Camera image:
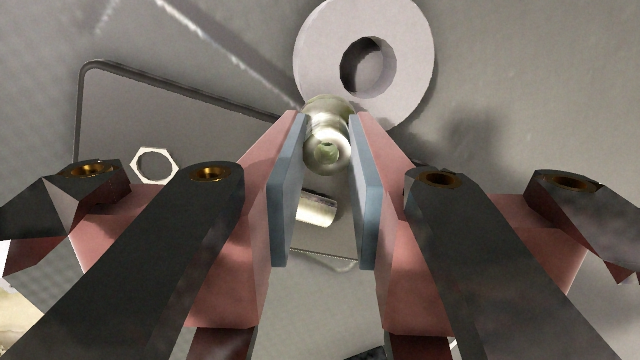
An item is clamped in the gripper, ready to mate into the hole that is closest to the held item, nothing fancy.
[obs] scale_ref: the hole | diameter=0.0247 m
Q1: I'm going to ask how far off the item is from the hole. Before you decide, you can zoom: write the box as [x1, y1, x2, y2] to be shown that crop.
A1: [210, 0, 490, 280]
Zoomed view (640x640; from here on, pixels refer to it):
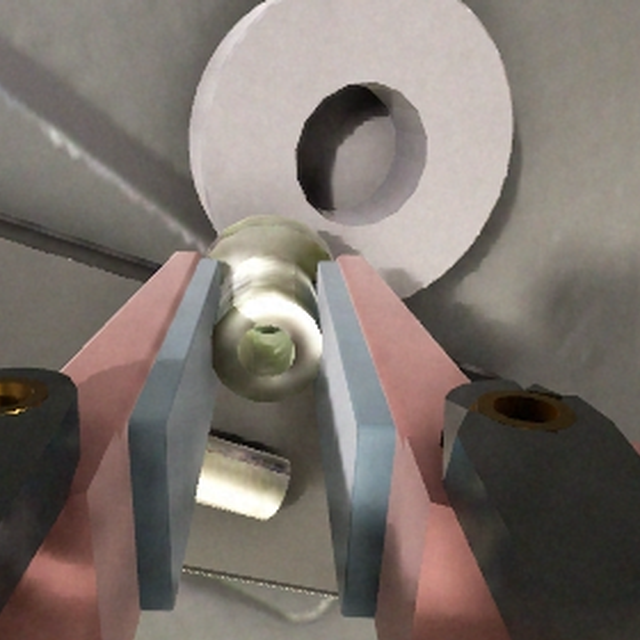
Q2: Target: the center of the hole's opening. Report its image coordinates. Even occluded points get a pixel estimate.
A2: (362, 157)
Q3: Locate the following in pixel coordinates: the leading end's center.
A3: (268, 284)
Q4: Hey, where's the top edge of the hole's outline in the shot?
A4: (367, 80)
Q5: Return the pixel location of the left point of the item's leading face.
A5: (199, 282)
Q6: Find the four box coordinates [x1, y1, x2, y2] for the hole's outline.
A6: [295, 81, 426, 226]
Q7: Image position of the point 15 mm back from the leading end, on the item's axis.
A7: (268, 317)
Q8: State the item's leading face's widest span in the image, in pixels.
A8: 139
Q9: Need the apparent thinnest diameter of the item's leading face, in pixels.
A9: 130
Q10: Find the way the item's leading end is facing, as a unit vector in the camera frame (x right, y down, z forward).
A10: [0.03, -0.50, 0.86]
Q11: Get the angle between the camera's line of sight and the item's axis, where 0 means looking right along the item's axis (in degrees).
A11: 20
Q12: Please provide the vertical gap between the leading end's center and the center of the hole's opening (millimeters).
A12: 13.8
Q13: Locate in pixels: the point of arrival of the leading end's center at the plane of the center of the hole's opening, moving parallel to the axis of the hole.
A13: (254, 264)
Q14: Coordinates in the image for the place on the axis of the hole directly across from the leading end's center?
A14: (388, 166)
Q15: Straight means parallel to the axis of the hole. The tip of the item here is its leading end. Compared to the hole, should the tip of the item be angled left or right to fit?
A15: Left.
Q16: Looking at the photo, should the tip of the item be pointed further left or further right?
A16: It should be pointed further left.
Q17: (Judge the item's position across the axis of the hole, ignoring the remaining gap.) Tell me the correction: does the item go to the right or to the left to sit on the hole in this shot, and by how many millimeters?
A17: To the right, 19.9 millimeters
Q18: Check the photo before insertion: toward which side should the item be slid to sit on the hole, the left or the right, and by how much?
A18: The right, 19.9 mm
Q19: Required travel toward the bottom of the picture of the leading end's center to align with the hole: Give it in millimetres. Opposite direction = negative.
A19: -18.8
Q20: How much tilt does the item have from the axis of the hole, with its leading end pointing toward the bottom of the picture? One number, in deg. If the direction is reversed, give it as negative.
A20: -4
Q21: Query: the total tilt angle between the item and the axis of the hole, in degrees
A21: 12
